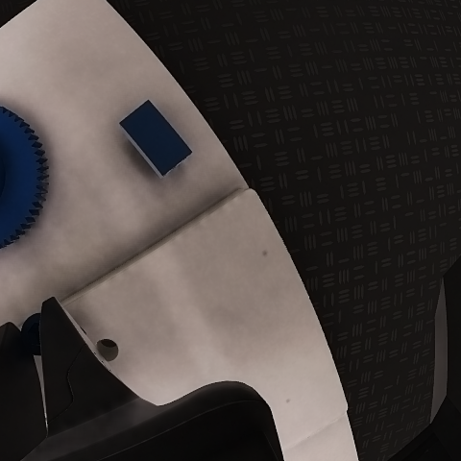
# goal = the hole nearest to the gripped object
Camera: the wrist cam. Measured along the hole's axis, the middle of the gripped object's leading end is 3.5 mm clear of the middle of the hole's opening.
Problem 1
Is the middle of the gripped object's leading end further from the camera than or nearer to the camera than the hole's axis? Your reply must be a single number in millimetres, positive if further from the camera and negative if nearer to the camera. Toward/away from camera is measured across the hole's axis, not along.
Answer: -1.9
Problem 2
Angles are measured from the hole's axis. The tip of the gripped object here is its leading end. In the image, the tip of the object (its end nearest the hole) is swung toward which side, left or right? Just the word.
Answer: right
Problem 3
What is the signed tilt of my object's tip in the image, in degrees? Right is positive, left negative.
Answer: 19.8°
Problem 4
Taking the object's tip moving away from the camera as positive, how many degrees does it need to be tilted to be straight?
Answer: -17.1°
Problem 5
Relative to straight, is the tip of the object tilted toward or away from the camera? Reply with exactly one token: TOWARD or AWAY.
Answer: AWAY
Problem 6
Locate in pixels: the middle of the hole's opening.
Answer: (106, 350)
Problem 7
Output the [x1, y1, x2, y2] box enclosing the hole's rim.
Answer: [94, 339, 118, 361]
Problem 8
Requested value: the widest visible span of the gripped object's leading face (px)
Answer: 23
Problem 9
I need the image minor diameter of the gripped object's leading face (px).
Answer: 21
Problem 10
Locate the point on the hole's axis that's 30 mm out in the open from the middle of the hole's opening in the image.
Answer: (93, 390)
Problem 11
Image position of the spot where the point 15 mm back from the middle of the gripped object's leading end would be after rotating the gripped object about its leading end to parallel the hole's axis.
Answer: (67, 354)
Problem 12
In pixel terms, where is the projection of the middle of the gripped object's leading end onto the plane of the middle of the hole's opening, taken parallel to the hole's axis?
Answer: (78, 334)
